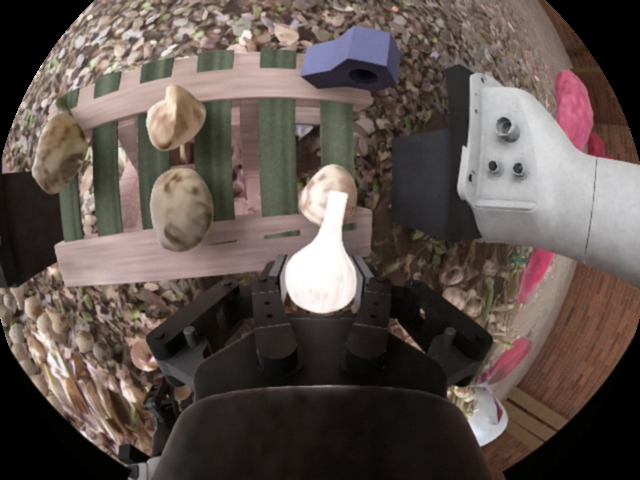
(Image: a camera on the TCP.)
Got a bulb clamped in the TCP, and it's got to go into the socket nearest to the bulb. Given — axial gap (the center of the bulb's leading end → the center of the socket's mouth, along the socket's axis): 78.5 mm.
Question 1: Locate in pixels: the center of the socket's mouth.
(363, 76)
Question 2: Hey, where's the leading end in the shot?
(339, 191)
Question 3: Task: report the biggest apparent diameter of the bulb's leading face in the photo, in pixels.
19 px
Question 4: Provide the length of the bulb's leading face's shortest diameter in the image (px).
0 px
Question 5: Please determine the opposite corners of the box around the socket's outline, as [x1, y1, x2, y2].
[348, 69, 378, 83]
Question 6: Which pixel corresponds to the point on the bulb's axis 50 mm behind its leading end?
(323, 269)
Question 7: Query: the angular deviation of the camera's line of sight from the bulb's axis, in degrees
90 degrees
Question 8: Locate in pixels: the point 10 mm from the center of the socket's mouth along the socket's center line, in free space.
(361, 89)
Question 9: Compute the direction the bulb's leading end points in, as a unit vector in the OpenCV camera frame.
[0.19, -0.96, -0.22]
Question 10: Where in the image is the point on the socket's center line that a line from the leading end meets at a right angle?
(342, 192)
